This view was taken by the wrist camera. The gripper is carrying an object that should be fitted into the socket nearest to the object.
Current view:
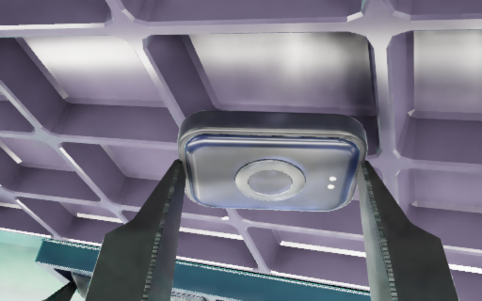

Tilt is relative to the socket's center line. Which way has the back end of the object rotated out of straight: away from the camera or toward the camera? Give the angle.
Toward the camera, 7°

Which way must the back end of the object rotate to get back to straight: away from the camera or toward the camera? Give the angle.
Away from the camera, 7°

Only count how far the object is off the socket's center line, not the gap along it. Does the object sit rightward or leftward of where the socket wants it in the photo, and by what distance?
Rightward, 5.6 mm

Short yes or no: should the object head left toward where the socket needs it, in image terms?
Yes

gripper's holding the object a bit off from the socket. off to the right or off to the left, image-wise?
to the right

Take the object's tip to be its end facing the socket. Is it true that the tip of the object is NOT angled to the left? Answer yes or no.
no

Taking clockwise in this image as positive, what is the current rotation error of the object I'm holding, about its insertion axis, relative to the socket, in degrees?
+15°

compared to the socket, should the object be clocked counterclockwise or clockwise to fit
counterclockwise
